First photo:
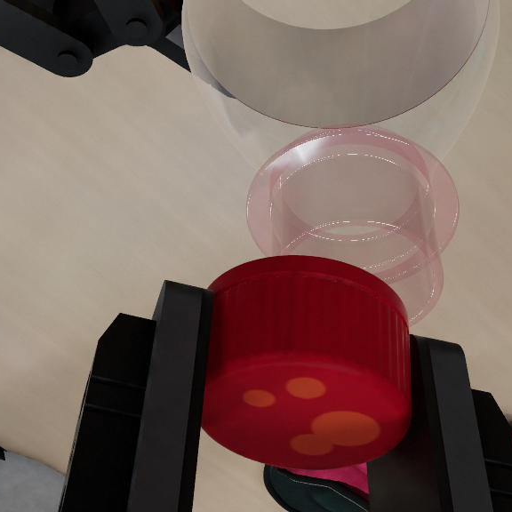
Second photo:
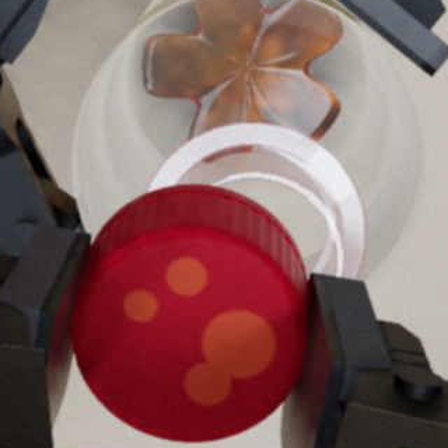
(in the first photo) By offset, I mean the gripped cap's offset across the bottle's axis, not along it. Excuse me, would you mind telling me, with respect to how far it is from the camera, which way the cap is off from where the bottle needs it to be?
Too far from the camera

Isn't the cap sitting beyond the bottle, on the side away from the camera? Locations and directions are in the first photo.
Yes

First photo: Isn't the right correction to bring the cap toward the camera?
Yes

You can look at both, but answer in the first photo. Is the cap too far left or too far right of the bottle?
left

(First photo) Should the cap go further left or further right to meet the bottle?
right

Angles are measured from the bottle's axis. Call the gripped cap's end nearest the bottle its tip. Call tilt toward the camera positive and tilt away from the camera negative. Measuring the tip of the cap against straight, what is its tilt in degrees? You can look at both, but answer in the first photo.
+7°

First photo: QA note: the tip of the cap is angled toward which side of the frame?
Right
